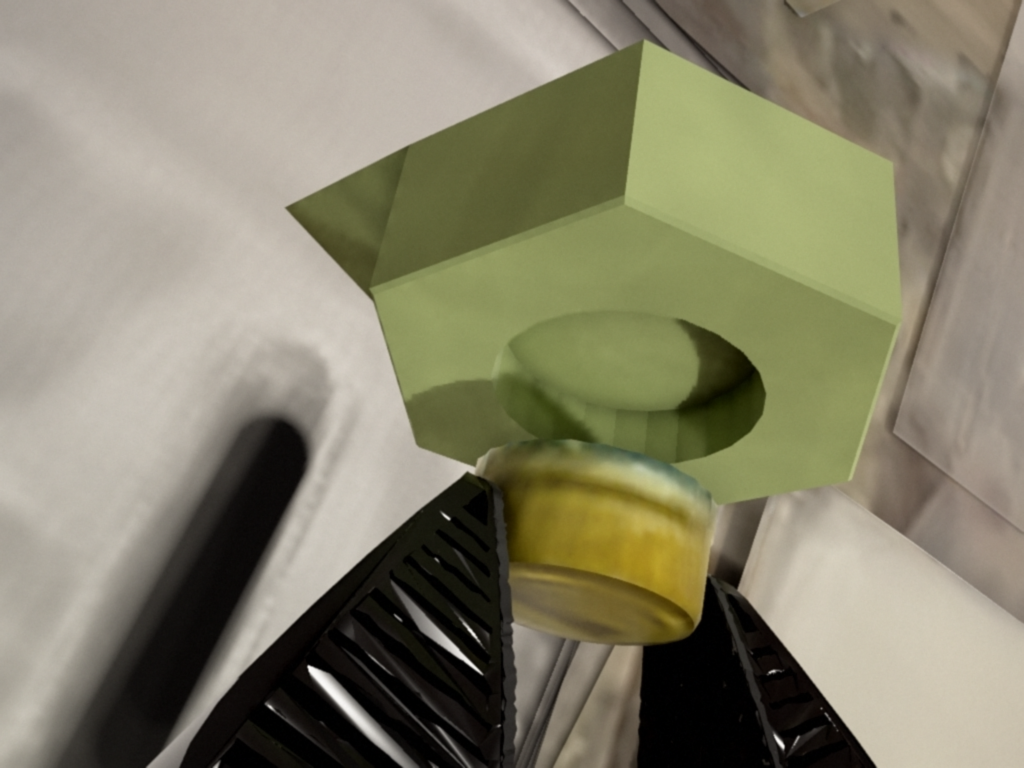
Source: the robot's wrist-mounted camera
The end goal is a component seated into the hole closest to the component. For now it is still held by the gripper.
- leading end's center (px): [594, 494]
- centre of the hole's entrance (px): [626, 394]
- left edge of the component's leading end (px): [474, 472]
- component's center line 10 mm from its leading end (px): [579, 576]
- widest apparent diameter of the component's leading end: 247 px
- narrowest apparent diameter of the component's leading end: 94 px
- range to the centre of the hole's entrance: 13.3 cm
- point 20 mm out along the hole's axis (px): [609, 547]
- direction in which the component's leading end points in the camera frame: [0.20, -0.87, 0.45]
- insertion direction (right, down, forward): [0.14, -0.82, 0.56]
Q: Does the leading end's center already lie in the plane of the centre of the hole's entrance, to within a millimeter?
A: no
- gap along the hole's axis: 11.7 mm
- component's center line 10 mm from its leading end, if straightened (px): [585, 573]
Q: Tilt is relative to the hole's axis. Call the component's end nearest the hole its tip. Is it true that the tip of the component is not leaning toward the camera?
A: No
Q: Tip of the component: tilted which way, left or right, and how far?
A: 4° to the right
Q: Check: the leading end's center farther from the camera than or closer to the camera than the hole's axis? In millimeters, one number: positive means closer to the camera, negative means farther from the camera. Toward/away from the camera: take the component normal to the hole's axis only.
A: -3.9
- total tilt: 8°
